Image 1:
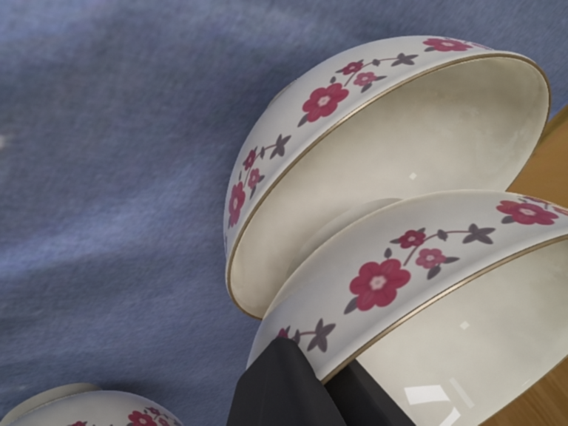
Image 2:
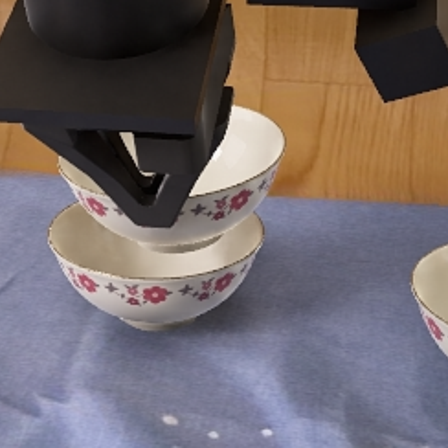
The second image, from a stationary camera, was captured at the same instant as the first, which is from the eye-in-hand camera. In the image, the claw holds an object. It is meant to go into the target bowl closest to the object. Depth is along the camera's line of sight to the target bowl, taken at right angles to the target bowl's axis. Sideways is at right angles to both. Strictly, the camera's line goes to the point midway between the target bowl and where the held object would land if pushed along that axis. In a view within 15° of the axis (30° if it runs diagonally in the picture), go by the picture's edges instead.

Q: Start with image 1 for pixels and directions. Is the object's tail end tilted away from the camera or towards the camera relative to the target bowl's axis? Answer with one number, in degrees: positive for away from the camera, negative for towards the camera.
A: -6

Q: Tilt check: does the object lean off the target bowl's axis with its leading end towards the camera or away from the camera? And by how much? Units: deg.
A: away, 6°
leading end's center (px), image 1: (354, 257)
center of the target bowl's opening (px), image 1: (395, 211)
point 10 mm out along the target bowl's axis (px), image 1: (419, 241)
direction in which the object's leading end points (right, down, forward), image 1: [-0.44, -0.67, 0.60]
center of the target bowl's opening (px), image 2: (156, 228)
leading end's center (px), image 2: (179, 229)
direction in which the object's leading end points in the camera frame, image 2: [0.09, 0.93, 0.36]
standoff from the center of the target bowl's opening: 4.6 mm
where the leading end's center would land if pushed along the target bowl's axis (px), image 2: (179, 239)
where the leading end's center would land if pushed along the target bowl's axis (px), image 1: (344, 242)
